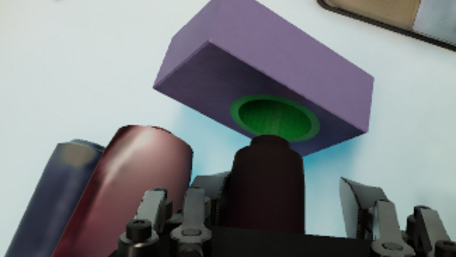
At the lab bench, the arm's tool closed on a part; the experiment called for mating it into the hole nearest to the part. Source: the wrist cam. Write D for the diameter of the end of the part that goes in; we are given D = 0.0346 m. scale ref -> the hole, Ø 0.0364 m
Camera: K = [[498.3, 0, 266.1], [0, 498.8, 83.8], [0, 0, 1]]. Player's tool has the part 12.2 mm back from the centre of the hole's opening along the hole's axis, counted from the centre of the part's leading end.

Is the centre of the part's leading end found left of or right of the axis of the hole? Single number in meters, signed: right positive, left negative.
0.0003

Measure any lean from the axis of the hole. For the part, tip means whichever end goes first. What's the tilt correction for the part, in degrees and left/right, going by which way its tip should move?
8° right

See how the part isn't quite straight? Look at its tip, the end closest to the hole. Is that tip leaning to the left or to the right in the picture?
Left

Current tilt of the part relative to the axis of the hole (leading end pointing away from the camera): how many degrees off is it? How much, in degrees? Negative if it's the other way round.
1
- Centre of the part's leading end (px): (270, 142)
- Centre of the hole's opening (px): (274, 120)
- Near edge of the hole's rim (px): (278, 101)
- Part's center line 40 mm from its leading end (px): (264, 225)
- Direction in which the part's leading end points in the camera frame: [0.07, -0.83, 0.55]
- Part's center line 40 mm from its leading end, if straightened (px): (251, 224)
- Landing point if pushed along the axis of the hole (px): (275, 120)
